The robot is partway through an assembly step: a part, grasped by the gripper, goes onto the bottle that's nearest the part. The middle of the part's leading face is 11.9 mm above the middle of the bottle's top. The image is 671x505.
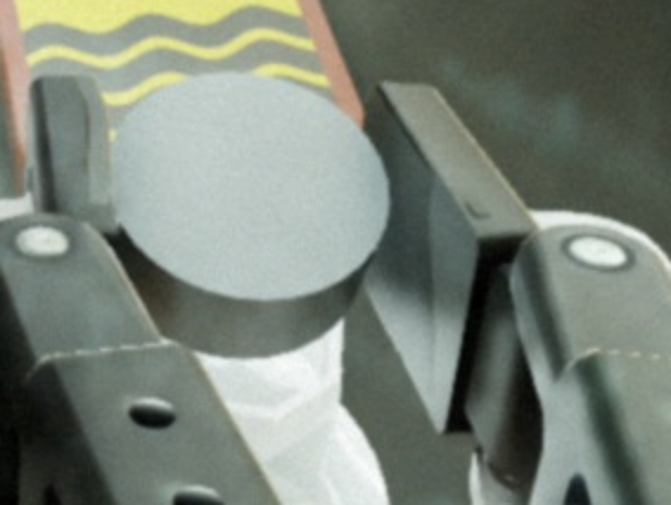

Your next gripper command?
Swing the part's top 2° left and 6° away from the camera, pivoting on its bottom. Move the part 3.5 mm right and 2.3 mm towards the camera. Then guide it straight on.
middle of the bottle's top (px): (241, 330)
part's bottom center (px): (229, 243)
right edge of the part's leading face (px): (362, 276)
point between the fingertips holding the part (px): (225, 157)
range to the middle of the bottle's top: 17.7 cm
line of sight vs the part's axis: 35°
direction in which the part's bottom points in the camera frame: [-0.01, 0.59, 0.81]
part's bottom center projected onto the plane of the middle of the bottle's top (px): (215, 308)
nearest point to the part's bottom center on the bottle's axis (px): (257, 265)
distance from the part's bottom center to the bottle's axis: 4.2 mm
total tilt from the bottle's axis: 6°
